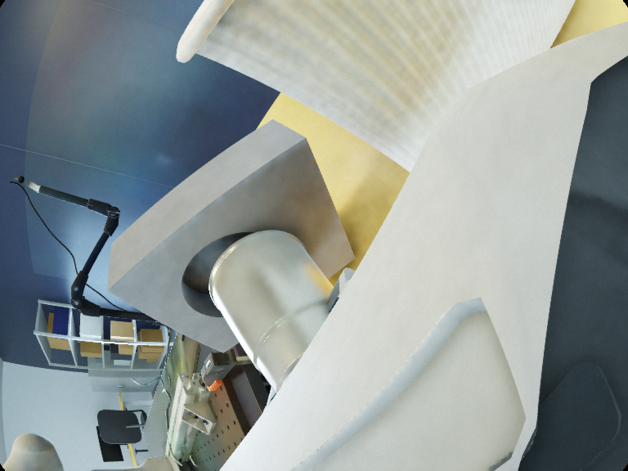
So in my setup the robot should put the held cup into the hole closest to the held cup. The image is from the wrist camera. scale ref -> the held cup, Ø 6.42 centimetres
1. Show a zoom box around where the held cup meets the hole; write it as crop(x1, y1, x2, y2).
crop(140, 160, 400, 420)
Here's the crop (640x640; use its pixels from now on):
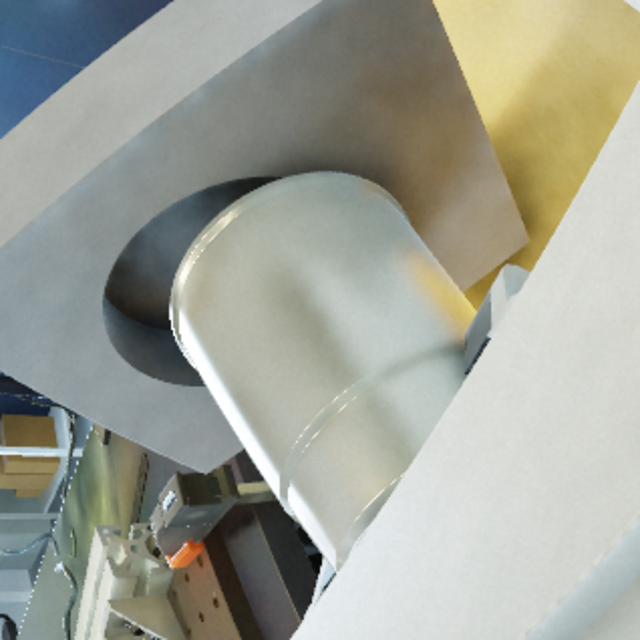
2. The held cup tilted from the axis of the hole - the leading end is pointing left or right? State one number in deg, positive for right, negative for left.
-3
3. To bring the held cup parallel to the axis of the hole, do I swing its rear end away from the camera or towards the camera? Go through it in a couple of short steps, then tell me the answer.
If it were straight, the held cup would be seen about 49° from end-on
It's seen about 44° from end-on
Its rear end leans 49 - 44 = 5° towards the camera, so its leading end points away from the camera
=> away
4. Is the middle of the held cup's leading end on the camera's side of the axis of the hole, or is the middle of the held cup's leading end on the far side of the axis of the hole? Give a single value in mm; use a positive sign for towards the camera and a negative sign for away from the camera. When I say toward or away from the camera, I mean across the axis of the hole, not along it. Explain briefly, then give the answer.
Leading end at [297, 288], hole at [241, 294]
Gap along the axis ≈ 3.9 mm
Pushed straight in, it lands at [291, 277]
Its miss has a component of 8.3 px away from the camera
Scale that way ≈ 2.75 px/mm
Offset = 8.3 / 2.75 = 3.0 mm
=> -3.0
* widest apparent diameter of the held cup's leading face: 261 px
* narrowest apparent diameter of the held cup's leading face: 191 px
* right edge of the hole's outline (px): [364, 232]
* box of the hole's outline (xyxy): [102, 176, 366, 386]
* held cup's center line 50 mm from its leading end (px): [400, 437]
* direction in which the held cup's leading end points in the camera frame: [-0.53, -0.47, 0.71]
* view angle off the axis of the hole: 48°
